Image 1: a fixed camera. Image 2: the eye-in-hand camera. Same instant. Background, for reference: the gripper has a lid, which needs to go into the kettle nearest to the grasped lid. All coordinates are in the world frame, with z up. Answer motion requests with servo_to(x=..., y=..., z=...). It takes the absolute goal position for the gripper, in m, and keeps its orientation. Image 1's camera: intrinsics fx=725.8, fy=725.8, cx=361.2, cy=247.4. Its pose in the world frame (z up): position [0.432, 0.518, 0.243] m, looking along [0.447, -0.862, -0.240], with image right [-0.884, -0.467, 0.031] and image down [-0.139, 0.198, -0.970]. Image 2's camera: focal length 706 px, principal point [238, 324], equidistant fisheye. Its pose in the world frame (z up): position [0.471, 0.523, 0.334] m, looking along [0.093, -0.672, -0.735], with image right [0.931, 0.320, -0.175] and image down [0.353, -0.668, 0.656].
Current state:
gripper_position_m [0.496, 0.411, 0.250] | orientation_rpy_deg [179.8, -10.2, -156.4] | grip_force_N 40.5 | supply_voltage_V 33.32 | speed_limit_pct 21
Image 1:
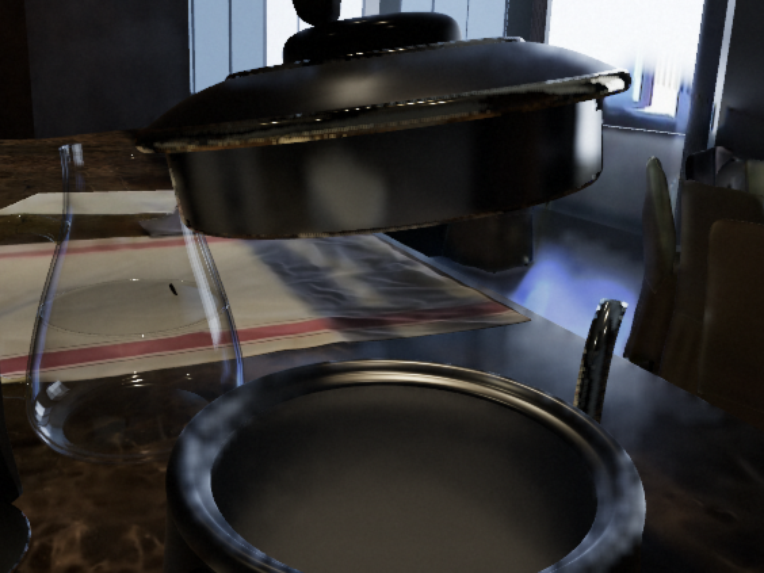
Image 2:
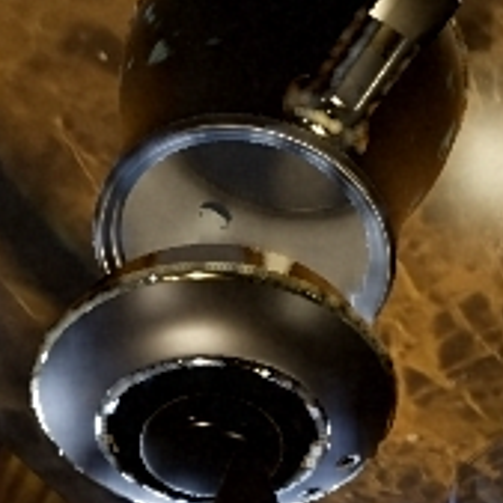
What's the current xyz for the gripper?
[0.496, 0.411, 0.250]

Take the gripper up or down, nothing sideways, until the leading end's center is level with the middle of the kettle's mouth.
servo_to(x=0.496, y=0.411, z=0.198)

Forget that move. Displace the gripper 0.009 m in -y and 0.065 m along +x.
servo_to(x=0.561, y=0.402, z=0.250)
